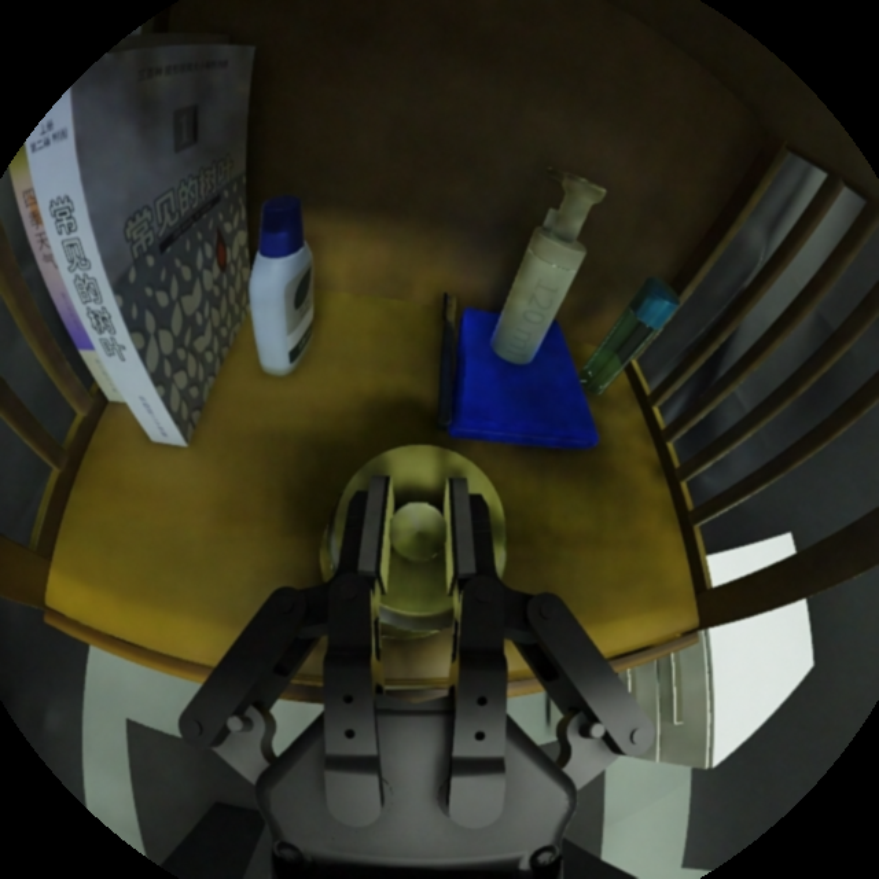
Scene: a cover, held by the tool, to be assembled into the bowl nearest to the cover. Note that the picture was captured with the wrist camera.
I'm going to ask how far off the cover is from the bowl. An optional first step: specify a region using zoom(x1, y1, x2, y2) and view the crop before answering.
zoom(230, 320, 560, 650)
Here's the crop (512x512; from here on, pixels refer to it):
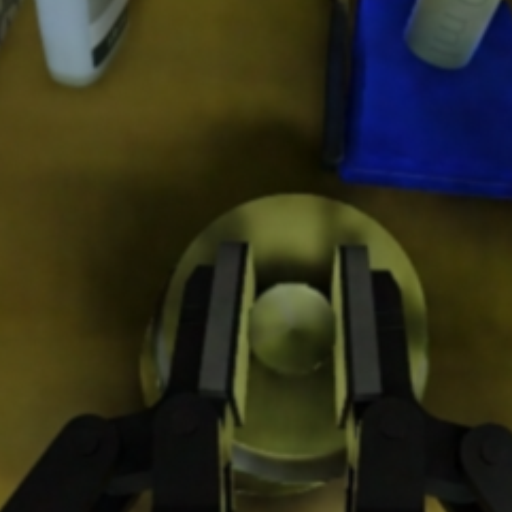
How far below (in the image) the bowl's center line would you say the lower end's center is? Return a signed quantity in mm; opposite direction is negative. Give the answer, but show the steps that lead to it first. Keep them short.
Lower end at x=294, y=325, bowl at x=294, y=339
Gap along the axis ≈ 18.2 mm
Pushed straight in, it lands at x=282, y=342
Its miss has a component of 4.4 px toward the bottom of the picture
Scale that way ≈ 3.07 px/mm
Offset = 4.4 / 3.07 = 1.4 mm
=> +1.4
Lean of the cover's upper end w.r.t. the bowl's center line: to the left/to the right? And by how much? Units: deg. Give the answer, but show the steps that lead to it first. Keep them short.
Lower end at x=294, y=325
20 mm back along its center line: x=292, y=327
If it were straight, that would be at x=310, y=301
The difference has a component of 16.3 px to the left
At about 4.02 px/mm, that's 16.3 / 4.02 = 4.1 mm
Its upper end leans asin(4.1 / 20) = 12° that way, so its lower end points to the right
=> Left, 12°
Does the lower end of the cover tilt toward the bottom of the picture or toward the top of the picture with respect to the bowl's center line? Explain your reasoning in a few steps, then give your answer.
Lower end at x=294, y=325
20 mm back along its center line: x=292, y=327
If it were straight, that would be at x=310, y=301
The difference has a component of 25.9 px toward the bottom of the picture
At about 3.85 px/mm, that's 25.9 / 3.85 = 6.7 mm
Its upper end leans asin(6.7 / 20) = 20° that way, so its lower end points toward the top of the picture
=> Up
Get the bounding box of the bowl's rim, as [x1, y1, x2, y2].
[159, 221, 416, 472]
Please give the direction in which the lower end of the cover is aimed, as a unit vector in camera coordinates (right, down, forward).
[-0.03, 0.23, 0.97]
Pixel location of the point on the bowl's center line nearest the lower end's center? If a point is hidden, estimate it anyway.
x=306, y=321
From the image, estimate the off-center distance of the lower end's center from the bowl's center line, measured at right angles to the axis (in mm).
3.8 mm
